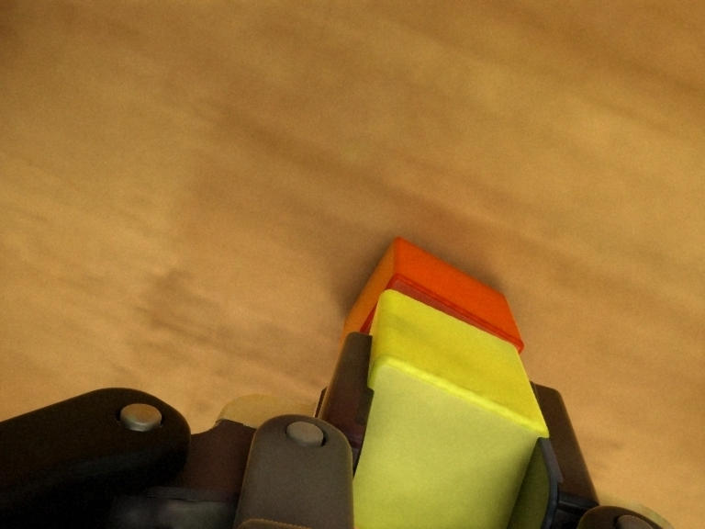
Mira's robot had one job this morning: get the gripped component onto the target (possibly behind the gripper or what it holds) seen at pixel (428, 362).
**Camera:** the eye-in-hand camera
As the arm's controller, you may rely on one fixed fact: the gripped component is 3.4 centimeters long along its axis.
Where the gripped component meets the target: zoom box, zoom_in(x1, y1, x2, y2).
zoom_in(230, 129, 630, 529)
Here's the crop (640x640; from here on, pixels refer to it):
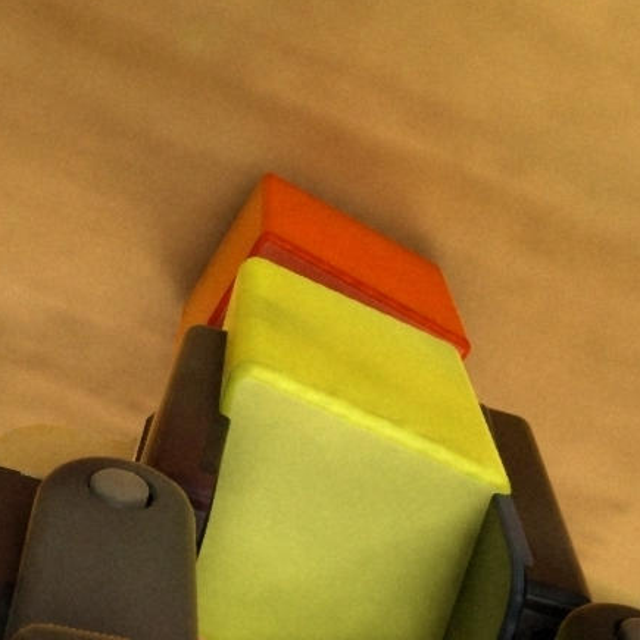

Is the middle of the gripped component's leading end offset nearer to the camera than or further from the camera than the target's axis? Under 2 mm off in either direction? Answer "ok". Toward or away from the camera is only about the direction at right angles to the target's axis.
Nearer

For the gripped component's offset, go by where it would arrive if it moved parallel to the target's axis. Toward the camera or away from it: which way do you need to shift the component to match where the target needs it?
Away

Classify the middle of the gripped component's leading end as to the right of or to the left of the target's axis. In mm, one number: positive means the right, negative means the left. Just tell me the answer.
0.0

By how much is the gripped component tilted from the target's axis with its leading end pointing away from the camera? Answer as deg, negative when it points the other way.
1

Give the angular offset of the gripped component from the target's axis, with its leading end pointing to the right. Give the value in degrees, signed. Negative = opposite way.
0
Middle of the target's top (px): (317, 373)
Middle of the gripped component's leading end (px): (320, 406)
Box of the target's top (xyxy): [162, 229, 478, 507]
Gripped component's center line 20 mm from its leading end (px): (326, 486)
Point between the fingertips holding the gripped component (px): (330, 450)
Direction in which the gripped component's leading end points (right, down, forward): [0.07, -0.27, 0.96]
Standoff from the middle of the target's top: 18.0 mm
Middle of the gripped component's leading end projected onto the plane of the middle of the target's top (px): (315, 348)
